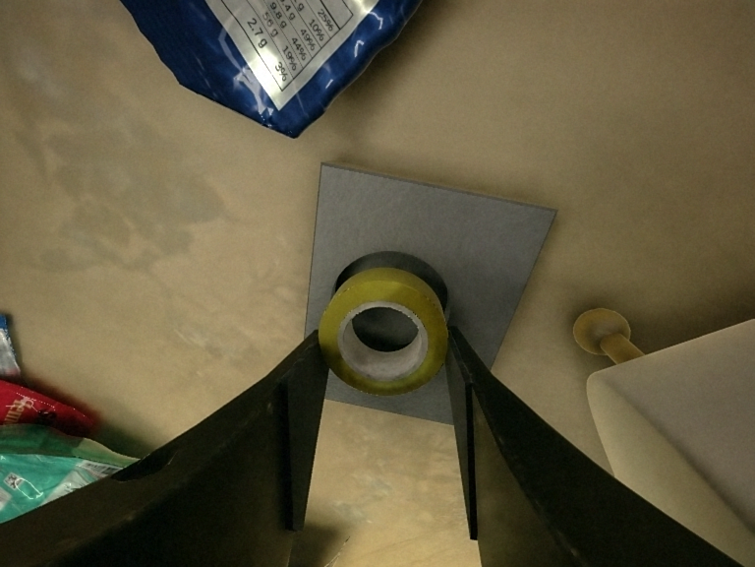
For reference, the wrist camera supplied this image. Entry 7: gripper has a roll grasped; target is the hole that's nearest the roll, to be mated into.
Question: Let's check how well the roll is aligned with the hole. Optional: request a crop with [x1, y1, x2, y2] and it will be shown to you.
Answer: [260, 140, 520, 400]
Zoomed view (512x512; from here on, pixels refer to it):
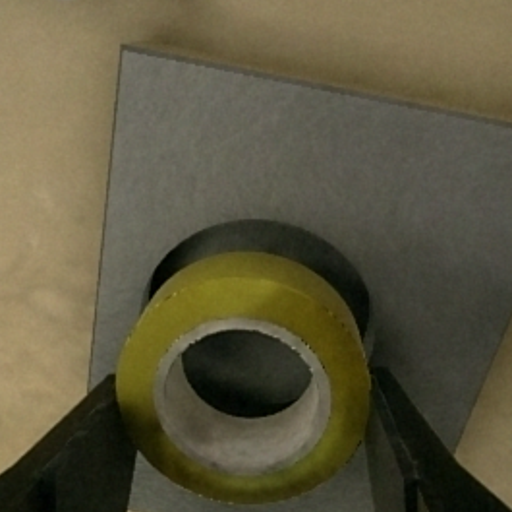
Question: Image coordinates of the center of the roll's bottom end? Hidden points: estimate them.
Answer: [247, 359]
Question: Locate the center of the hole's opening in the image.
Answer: [255, 332]
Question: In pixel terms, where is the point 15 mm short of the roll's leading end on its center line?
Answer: [242, 394]
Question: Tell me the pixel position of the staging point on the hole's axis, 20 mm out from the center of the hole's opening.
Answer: [249, 380]
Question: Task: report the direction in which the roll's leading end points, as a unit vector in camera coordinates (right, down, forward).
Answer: [0.10, -0.33, 0.94]
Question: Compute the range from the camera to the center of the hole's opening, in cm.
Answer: 13.7 cm
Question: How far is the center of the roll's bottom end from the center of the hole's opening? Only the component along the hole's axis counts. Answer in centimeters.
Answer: 0.82 cm
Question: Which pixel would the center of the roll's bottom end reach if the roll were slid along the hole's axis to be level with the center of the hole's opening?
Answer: [250, 341]
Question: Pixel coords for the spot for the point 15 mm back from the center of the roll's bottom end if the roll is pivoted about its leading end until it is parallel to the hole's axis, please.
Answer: [242, 399]
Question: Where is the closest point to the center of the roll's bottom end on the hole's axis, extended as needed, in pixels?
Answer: [253, 350]
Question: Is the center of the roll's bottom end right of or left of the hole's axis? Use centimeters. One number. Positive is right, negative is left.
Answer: -0.09
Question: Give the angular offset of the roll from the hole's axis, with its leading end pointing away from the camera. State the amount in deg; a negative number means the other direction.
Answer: 4
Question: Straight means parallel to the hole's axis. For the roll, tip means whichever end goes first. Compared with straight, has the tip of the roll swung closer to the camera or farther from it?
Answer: farther
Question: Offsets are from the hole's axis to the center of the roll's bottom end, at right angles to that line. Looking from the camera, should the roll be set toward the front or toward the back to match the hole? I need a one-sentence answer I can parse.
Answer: It should be set toward the front.
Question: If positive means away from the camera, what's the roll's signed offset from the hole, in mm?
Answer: +2.4 mm
